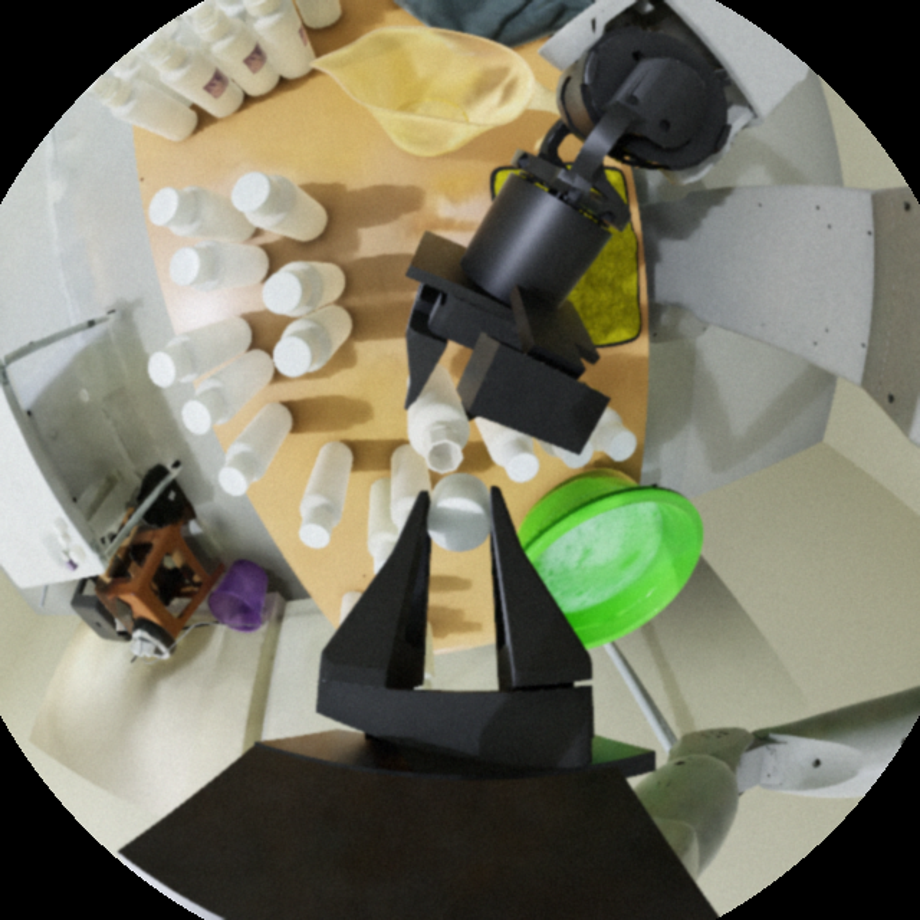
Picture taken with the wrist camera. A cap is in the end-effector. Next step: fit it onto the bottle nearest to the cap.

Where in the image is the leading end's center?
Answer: (461, 499)
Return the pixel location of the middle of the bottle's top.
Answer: (444, 457)
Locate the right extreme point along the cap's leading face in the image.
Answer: (489, 494)
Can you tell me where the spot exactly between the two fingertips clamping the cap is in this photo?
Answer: (459, 495)
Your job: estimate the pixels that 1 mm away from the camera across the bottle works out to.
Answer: 1.7
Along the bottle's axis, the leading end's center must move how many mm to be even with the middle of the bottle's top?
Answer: 34.7 mm
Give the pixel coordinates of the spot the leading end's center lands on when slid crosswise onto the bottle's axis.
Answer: (452, 496)
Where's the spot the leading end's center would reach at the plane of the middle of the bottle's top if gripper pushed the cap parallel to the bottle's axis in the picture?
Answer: (451, 459)
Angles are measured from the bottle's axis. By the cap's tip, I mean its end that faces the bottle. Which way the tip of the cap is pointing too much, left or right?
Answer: It points too much to the right.
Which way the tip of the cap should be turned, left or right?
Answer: It should be turned to the left.
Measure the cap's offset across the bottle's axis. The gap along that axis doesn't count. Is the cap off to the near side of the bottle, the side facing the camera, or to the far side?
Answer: far
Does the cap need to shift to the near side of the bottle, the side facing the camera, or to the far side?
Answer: near
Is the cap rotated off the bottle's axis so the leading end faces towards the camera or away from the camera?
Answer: away
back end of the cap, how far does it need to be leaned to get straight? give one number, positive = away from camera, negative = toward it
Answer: +9.9°
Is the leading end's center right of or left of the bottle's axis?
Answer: right
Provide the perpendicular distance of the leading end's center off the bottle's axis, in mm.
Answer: 4.2
